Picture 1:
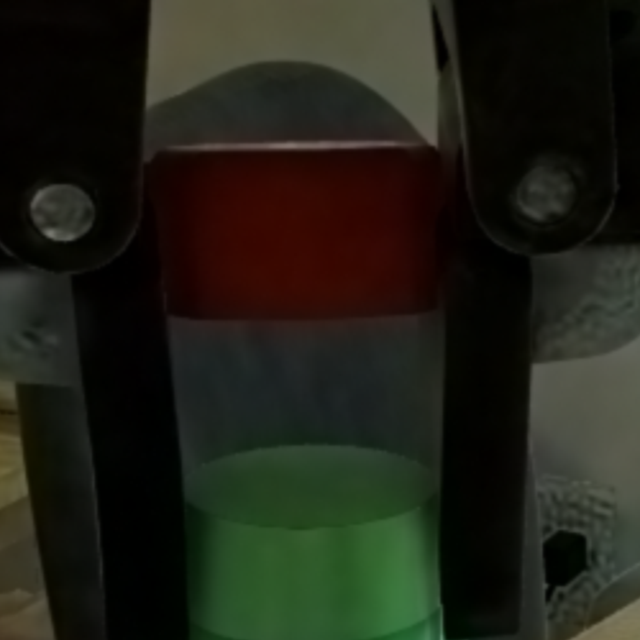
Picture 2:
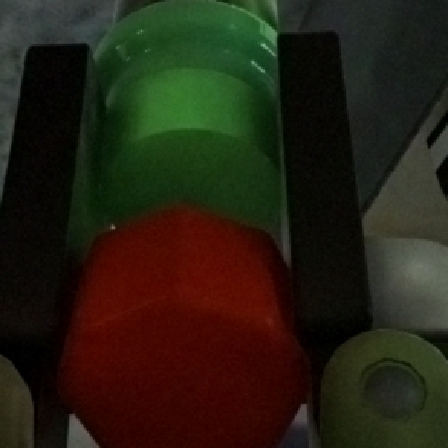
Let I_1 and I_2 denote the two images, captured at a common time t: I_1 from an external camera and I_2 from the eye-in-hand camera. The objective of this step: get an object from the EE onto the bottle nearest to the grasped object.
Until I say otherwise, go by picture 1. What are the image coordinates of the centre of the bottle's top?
(309, 484)
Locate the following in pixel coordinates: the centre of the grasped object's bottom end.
(303, 309)
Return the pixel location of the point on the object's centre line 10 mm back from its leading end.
(298, 188)
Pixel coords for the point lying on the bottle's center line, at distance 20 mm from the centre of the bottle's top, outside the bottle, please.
(302, 255)
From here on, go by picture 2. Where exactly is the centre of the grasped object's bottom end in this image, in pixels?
(188, 302)
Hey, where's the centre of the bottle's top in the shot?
(192, 198)
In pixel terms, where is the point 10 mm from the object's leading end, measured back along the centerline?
(184, 369)
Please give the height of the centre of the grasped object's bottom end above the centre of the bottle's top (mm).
15.5
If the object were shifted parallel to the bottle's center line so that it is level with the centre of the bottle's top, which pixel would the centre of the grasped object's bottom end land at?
(191, 199)
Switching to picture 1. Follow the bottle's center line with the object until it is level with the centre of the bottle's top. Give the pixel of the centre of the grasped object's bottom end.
(309, 484)
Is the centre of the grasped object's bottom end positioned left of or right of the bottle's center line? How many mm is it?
0.1 mm left
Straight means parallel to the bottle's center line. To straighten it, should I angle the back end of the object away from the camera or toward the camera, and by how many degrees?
Toward the camera, 11 degrees
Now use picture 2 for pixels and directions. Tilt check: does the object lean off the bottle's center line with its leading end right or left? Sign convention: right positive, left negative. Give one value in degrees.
+1
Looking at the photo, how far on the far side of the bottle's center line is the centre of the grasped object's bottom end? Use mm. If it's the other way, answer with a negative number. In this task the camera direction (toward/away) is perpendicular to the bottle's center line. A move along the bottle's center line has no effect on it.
+0.2
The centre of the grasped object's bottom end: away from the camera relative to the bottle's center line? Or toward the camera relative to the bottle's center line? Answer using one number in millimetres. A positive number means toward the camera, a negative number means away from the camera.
-0.2
